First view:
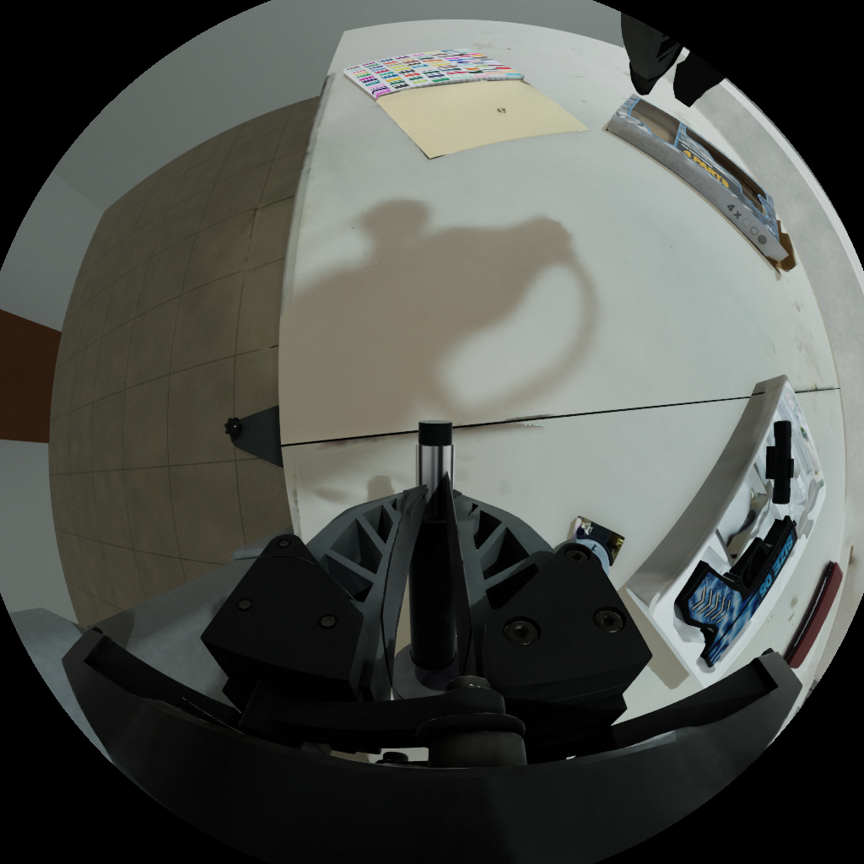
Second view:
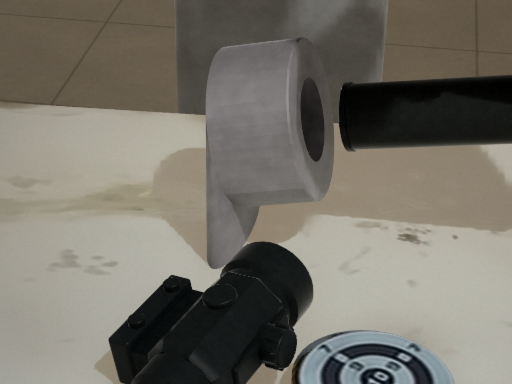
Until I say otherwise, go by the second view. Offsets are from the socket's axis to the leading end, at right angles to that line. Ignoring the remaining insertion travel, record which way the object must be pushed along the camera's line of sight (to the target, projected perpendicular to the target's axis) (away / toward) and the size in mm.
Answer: Toward, 5.1 mm

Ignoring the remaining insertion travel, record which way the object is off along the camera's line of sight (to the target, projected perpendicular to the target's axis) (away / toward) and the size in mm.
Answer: Away, 5.1 mm

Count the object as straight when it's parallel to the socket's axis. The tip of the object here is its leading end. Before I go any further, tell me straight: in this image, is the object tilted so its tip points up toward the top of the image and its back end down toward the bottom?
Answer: Yes

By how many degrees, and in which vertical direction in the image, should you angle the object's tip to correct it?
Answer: 3° down
